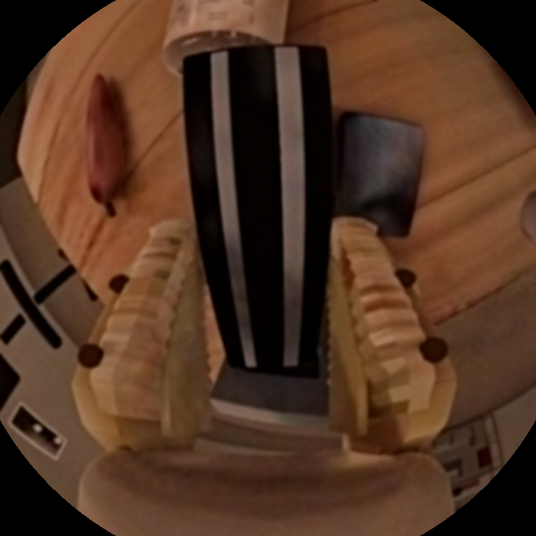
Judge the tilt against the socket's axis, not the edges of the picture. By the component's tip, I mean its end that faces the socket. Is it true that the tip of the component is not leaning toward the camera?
No
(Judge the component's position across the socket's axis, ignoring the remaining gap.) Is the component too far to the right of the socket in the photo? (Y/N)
N
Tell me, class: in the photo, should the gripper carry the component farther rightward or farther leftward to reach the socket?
It should carry it farther rightward.
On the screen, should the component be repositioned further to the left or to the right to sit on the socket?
It should be repositioned further to the right.
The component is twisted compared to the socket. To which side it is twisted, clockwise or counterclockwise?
Counterclockwise
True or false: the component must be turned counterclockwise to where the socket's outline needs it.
False
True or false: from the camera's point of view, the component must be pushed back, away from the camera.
False
